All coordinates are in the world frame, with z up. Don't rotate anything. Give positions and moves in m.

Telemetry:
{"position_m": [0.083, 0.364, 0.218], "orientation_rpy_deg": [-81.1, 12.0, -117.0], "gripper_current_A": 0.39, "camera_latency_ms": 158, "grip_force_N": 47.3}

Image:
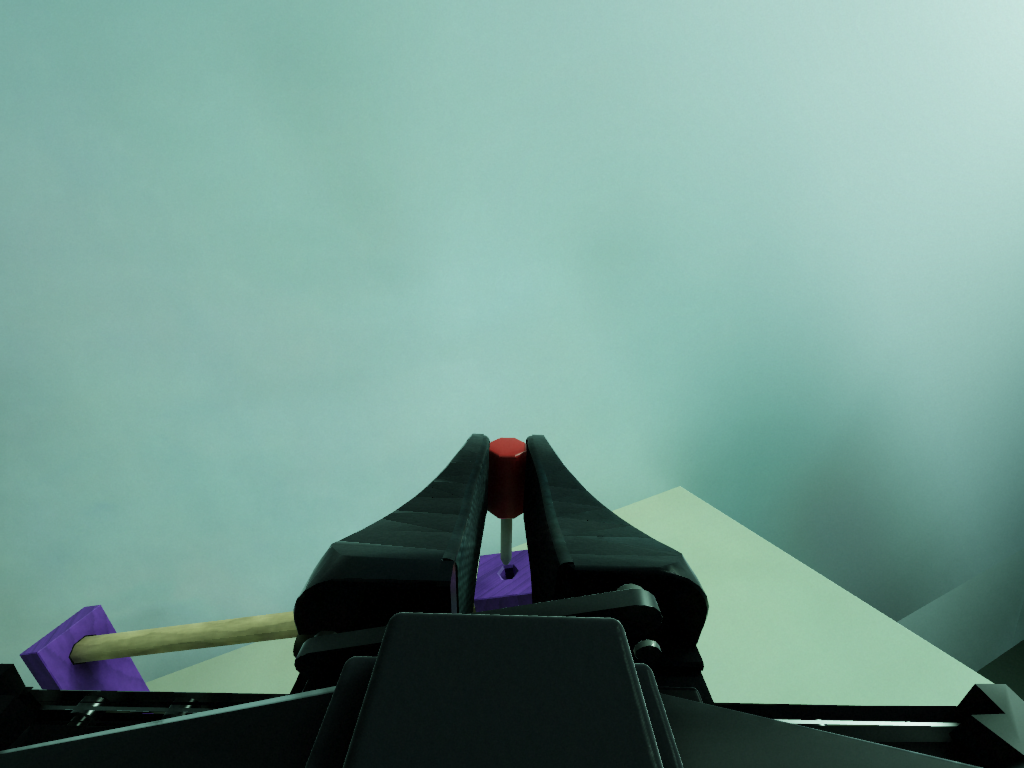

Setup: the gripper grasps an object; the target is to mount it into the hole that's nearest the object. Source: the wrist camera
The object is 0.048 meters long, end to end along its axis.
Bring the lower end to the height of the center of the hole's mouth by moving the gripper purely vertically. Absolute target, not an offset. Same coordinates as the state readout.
[0.083, 0.364, 0.212]
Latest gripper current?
0.39 A
